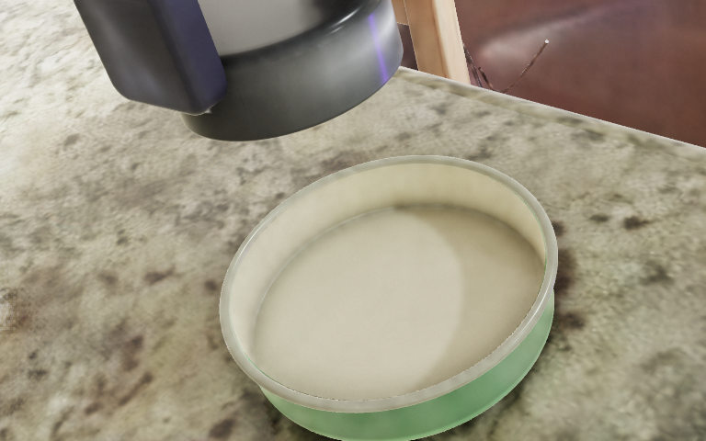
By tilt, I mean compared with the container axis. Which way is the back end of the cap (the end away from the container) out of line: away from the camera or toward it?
Away from the camera
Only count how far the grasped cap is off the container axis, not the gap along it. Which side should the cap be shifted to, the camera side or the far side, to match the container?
The far side, 3.5 mm.
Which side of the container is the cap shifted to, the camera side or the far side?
The camera side, 3.5 mm.
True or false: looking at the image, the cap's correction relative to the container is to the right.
True
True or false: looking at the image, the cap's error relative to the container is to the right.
False
